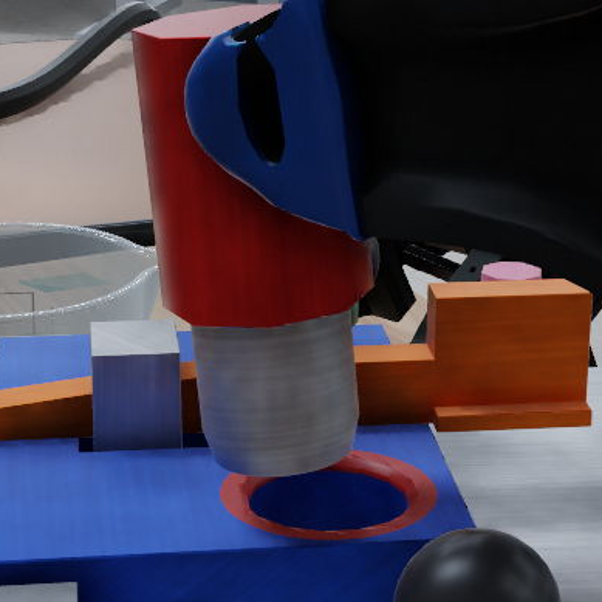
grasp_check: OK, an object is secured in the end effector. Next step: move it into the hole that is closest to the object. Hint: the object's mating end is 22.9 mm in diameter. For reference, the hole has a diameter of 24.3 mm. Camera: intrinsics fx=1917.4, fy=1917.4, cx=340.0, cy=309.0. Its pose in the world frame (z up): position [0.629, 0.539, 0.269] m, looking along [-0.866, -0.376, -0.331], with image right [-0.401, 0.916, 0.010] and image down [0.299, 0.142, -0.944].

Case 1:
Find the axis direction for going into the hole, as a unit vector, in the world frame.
[0.00, 0.00, -1.00]
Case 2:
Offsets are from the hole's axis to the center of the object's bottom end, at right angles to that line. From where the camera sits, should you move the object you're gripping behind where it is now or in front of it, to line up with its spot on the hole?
Behind
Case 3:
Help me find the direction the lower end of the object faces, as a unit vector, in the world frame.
[0.01, 0.11, -0.99]
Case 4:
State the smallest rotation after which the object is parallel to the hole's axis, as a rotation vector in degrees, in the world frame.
[-6, 0, 0]
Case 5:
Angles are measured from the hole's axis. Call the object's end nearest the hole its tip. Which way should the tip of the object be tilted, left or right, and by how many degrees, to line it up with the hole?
Left, 5 degrees
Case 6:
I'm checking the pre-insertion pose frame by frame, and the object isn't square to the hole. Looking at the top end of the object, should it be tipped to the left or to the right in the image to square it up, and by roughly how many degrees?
To the right, about 5°
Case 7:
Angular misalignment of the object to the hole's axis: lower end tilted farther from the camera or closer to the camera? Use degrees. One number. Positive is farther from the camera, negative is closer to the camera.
-3
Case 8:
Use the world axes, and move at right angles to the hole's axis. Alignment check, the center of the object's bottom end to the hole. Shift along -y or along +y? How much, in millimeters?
3.1 mm +y
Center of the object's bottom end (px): (283, 451)
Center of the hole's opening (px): (328, 491)
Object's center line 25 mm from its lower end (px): (267, 288)
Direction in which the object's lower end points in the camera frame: [0.08, 0.96, 0.28]
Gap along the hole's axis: 9.7 mm
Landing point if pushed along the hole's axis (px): (283, 512)
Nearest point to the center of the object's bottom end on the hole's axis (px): (329, 432)
